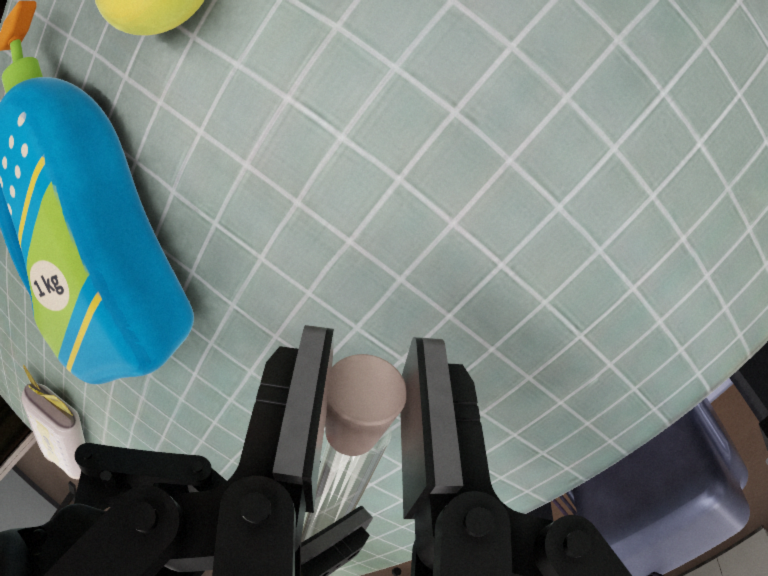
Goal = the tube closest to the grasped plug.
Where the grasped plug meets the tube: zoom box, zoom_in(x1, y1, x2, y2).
zoom_in(250, 350, 430, 530)
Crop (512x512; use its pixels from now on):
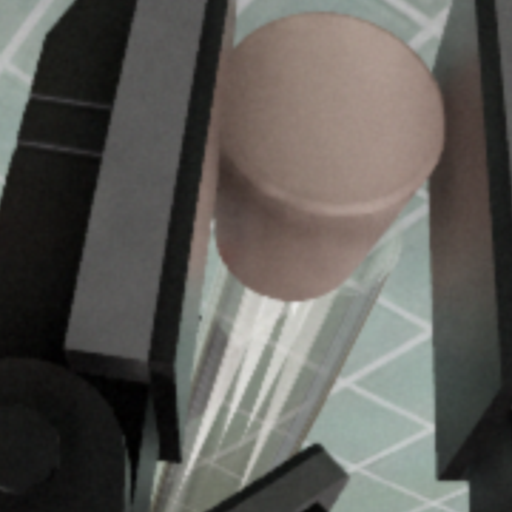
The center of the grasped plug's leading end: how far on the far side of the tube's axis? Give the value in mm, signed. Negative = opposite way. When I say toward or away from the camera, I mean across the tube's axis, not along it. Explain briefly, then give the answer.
Leading end at [288, 234], tube at [321, 220]
Gap along the axis ≈ 4.8 mm
Pushed straight in, it lands at [278, 260]
Its miss has a component of 52.4 px towards the camera
Scale that way ≈ 7.05 px/mm
Offset = 52.4 / 7.05 = 7.4 mm
=> -7.4
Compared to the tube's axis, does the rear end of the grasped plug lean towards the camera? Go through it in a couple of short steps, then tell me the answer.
Leading end at [288, 234]
20 mm back along its center line: [318, 146]
If it were straight, that would be at [335, 106]
The difference has a component of 39.2 px towards the camera
At about 7.85 px/mm, that's 39.2 / 7.85 = 5.0 mm
Its rear end leans asin(5.0 / 20) = 14° that way, so its leading end points away from the camera
=> Yes
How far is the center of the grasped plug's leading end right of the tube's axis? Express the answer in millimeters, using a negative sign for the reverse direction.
-2.7
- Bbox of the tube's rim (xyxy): [246, 162, 394, 282]
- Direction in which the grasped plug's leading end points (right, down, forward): [-0.20, 0.69, 0.69]
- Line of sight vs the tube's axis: 40 degrees
